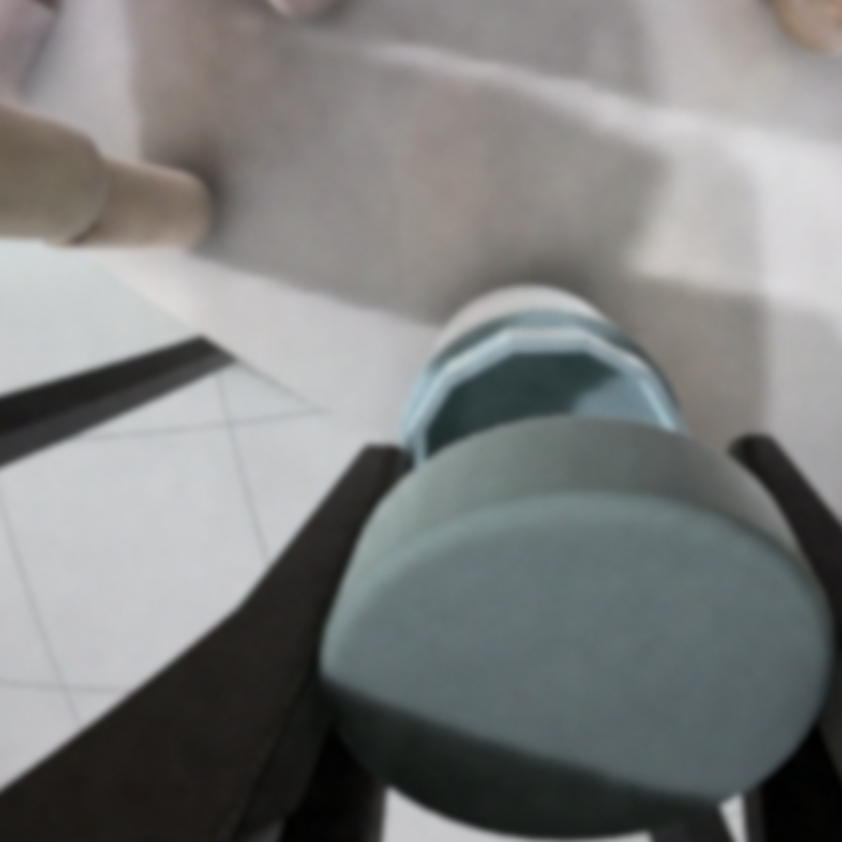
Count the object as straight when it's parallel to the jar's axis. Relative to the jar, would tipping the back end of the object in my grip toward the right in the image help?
Yes
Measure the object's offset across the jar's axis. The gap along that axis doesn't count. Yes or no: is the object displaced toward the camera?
No
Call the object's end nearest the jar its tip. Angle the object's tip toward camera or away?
away
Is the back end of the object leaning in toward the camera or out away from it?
away
